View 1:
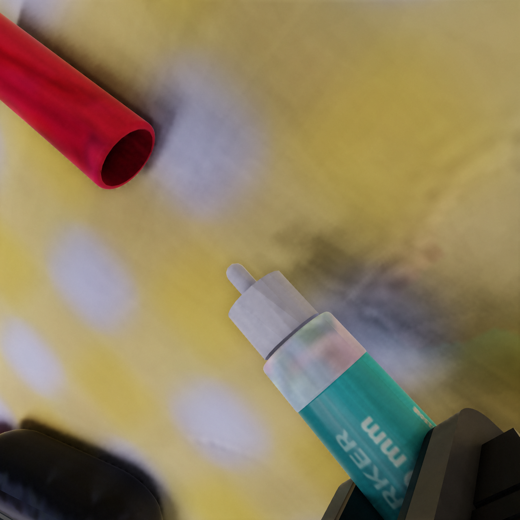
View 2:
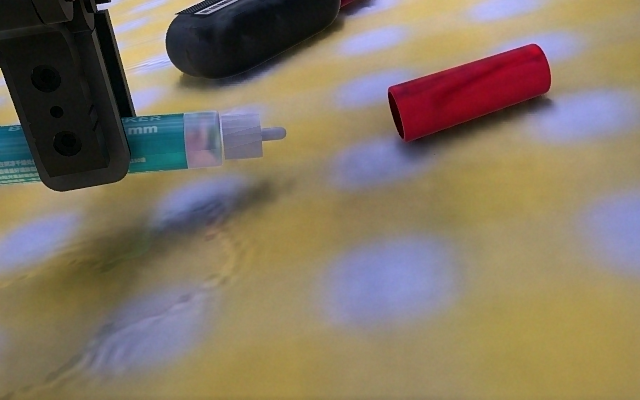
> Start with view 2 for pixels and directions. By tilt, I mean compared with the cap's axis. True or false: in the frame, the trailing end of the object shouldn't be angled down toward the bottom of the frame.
False

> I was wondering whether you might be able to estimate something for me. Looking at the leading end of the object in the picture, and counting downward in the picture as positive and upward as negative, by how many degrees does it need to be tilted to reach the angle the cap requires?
-13°

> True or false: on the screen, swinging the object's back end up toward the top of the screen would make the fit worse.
True

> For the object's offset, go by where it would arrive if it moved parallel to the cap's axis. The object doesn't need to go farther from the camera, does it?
Yes, it does.

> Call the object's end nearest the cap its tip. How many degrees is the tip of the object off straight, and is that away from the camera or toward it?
5°, away from the camera

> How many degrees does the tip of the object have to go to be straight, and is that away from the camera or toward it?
5°, toward the camera

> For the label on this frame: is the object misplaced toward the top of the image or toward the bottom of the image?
Top

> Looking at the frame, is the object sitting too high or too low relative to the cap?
Too high
